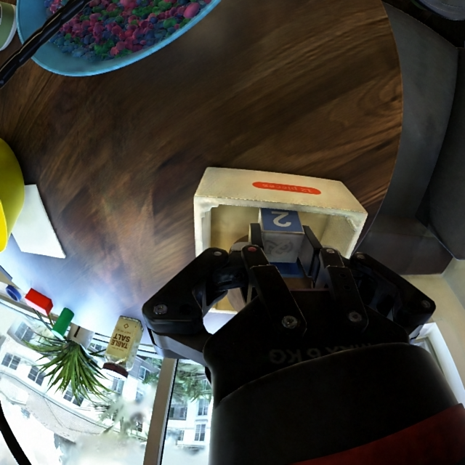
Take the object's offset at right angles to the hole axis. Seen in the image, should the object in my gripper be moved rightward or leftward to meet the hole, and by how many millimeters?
Rightward, 2.3 mm
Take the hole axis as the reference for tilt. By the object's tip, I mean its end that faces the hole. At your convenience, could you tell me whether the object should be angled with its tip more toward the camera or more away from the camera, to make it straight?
Toward
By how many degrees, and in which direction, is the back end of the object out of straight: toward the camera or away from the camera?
5°, toward the camera
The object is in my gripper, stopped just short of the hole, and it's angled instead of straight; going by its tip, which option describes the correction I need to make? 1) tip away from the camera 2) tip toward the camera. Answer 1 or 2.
2
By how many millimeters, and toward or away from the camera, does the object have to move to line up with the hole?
9.4 mm toward the camera.
